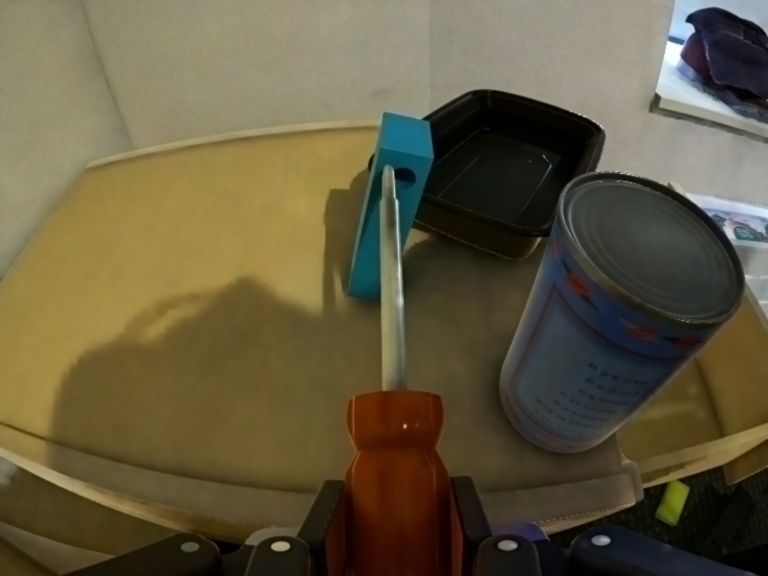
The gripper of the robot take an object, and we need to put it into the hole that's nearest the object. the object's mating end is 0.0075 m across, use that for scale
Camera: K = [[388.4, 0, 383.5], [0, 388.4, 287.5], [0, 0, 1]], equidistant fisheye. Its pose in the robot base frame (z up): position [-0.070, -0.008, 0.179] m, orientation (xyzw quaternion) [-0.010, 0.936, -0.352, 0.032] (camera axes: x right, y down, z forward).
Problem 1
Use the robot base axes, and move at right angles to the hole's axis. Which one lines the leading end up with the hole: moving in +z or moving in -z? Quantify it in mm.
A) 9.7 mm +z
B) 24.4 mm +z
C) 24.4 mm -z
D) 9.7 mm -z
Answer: D
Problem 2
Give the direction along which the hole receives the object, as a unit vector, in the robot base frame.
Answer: [0.00, -1.00, 0.00]
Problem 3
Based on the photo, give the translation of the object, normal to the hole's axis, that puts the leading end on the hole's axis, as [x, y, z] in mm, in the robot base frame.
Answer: [-6.3, 0.0, -9.7]
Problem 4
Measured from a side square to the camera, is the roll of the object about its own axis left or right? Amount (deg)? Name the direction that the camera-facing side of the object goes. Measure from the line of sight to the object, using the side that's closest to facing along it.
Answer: Right, 8 deg
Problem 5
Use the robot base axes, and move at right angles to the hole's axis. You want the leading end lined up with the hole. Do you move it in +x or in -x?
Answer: -x
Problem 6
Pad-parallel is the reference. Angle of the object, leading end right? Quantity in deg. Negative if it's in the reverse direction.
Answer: 0
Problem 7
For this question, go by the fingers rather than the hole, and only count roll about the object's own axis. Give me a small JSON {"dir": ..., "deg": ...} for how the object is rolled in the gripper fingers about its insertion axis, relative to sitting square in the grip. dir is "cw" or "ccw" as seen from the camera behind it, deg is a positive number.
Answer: {"dir": "cw", "deg": 9}
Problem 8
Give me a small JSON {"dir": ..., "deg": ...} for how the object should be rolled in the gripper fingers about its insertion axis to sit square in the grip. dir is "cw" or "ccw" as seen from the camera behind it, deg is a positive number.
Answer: {"dir": "ccw", "deg": 9}
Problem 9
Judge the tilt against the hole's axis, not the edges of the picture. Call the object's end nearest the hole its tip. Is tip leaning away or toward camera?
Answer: toward
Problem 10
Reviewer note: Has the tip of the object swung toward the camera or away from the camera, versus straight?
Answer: The tip has swung 12° toward the camera.
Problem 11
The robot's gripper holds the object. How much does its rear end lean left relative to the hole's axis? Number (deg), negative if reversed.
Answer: -3
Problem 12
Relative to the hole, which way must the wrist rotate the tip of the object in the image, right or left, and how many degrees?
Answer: Right, 3 degrees
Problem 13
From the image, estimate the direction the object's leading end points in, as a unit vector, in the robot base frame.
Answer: [0.05, -0.98, 0.21]
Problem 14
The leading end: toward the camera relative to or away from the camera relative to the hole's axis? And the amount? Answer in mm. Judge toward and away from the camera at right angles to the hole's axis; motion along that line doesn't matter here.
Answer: Toward, 9.3 mm
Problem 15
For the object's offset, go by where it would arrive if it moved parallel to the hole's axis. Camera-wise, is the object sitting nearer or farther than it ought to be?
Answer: nearer
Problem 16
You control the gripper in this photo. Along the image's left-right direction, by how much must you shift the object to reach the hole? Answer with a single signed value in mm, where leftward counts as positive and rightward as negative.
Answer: -6.9 mm
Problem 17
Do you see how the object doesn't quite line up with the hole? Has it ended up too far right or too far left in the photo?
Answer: It's ended up too far left.
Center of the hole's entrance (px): (402, 178)
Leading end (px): (387, 165)
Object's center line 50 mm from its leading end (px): (391, 261)
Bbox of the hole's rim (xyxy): [389, 167, 416, 189]
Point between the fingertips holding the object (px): (398, 507)
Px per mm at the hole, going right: 2.2
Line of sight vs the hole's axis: 33 deg
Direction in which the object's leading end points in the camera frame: [-0.02, -0.87, 0.49]
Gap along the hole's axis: 3.8 mm
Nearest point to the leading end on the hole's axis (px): (402, 183)
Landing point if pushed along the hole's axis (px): (388, 160)
